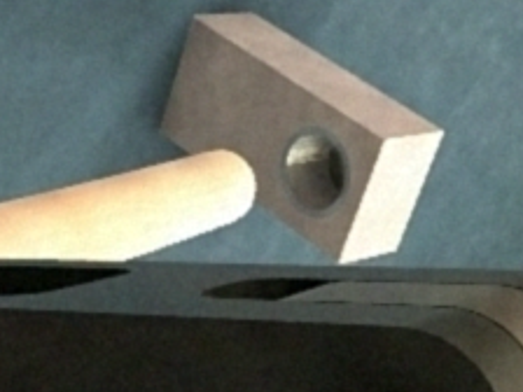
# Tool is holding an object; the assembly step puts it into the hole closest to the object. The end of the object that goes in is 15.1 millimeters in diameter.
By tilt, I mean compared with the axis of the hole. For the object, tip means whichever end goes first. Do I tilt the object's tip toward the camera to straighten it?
Yes.
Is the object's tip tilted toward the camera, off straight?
No.
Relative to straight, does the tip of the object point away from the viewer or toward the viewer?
away
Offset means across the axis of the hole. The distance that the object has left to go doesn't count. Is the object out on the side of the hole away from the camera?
No
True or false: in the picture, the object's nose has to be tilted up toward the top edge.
False
